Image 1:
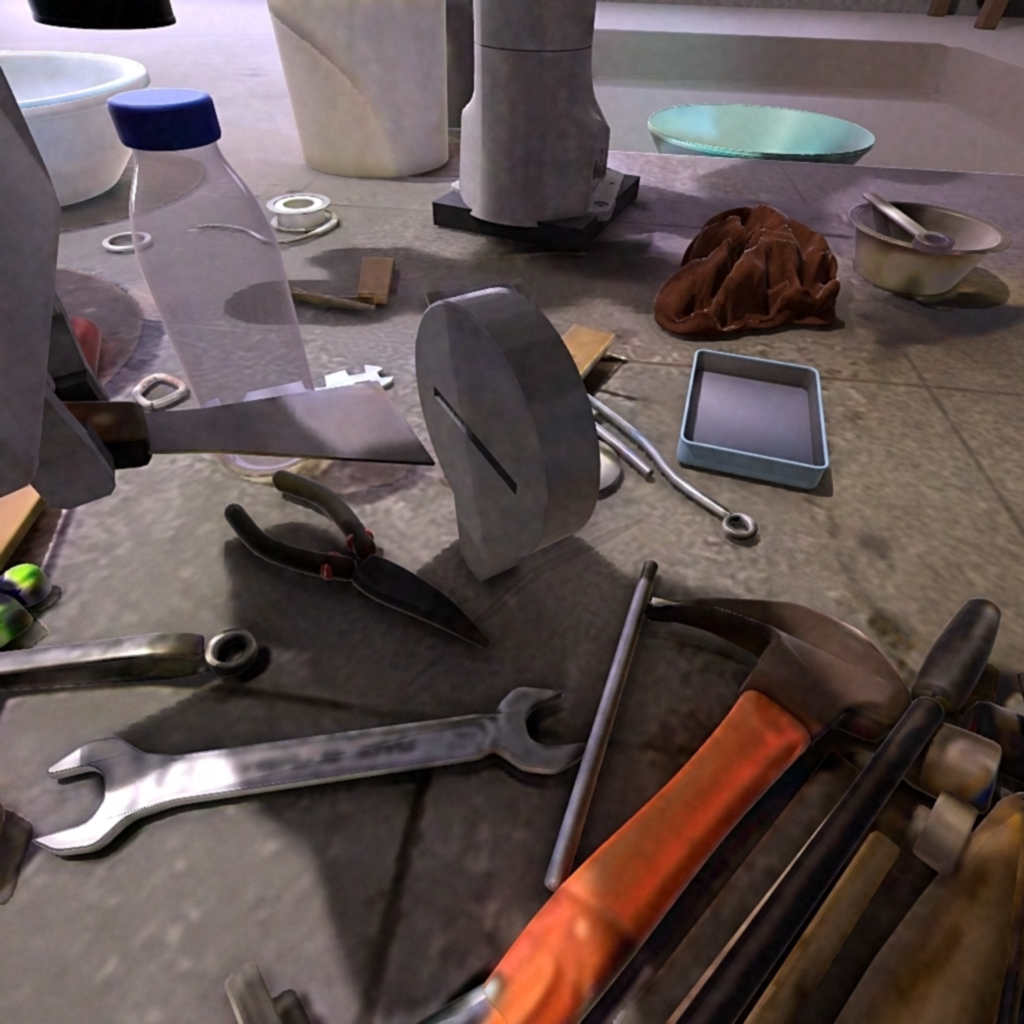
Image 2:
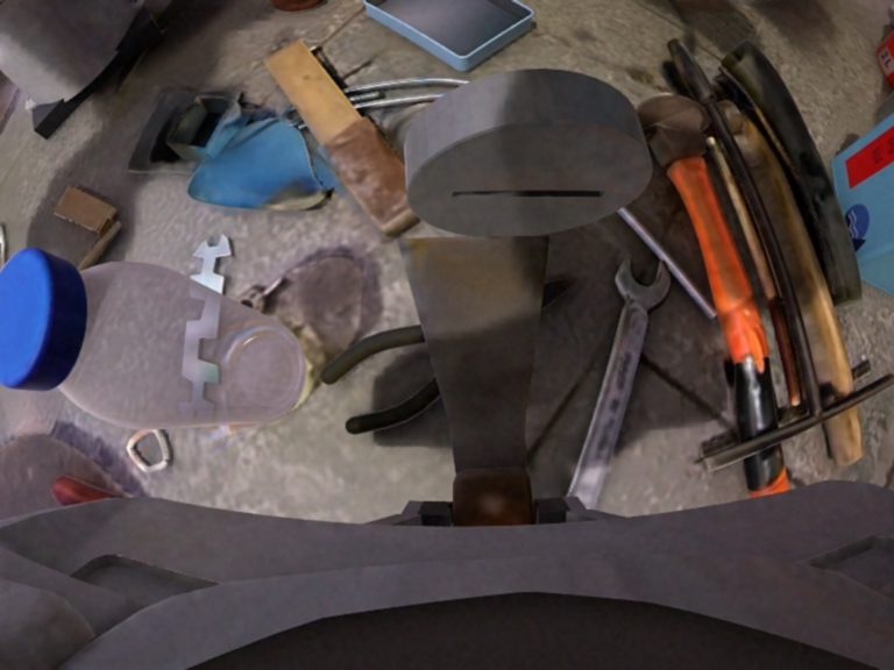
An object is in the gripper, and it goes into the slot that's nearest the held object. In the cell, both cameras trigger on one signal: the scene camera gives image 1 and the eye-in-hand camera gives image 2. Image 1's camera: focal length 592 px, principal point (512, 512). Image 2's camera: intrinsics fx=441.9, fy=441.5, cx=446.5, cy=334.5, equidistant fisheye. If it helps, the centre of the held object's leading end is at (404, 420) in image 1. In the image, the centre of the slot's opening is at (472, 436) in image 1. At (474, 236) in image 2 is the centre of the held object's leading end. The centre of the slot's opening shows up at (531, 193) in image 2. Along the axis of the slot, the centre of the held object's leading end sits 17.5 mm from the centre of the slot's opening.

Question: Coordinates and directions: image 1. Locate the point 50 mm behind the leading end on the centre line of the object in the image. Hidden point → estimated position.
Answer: (280, 426)
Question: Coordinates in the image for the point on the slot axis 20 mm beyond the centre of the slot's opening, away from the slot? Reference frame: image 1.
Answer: (427, 452)
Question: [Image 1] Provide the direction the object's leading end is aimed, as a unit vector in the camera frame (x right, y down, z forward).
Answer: [0.83, -0.13, 0.55]
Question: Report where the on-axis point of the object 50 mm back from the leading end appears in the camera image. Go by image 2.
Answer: (483, 350)
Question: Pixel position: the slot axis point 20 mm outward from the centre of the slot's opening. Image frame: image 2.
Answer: (538, 236)
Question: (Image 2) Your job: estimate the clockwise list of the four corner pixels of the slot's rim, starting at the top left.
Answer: (452, 192), (606, 191), (601, 197), (452, 198)
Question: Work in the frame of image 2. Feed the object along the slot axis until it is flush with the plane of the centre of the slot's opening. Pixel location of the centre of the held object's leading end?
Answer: (470, 198)
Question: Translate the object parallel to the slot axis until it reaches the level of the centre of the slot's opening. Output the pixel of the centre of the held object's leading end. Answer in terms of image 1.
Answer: (442, 407)
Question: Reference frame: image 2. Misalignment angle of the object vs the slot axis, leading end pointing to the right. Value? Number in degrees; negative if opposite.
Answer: 0
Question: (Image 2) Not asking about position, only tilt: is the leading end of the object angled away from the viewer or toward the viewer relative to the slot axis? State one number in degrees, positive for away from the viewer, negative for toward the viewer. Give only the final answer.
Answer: +16
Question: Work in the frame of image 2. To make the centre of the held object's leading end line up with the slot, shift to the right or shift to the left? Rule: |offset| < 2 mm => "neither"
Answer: Right
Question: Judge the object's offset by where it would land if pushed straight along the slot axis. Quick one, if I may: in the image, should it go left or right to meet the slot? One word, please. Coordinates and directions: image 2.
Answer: right
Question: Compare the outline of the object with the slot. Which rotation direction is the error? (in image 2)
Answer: Counterclockwise
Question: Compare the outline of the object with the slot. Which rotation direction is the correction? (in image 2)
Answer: Clockwise
